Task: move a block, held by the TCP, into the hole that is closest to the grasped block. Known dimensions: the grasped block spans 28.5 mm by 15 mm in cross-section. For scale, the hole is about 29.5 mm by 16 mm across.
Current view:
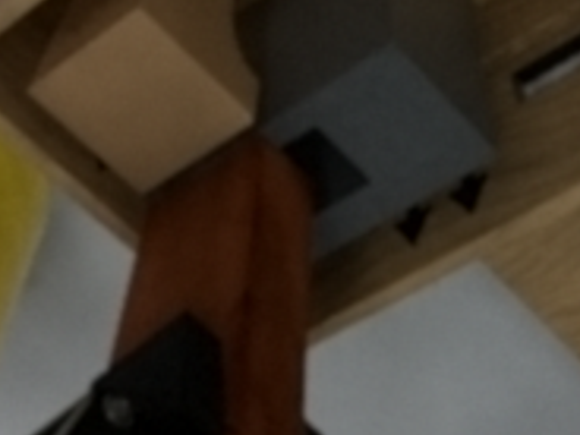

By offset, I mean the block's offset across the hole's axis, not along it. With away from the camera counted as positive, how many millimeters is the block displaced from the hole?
1.4 mm

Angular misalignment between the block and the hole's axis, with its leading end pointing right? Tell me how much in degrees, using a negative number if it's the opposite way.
-1
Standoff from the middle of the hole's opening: 1.1 mm
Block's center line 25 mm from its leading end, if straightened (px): (210, 300)
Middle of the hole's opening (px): (282, 192)
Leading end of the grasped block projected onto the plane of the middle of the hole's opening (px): (230, 190)
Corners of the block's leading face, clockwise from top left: (145, 204), (262, 129), (315, 183), (198, 254)
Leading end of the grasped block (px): (229, 194)
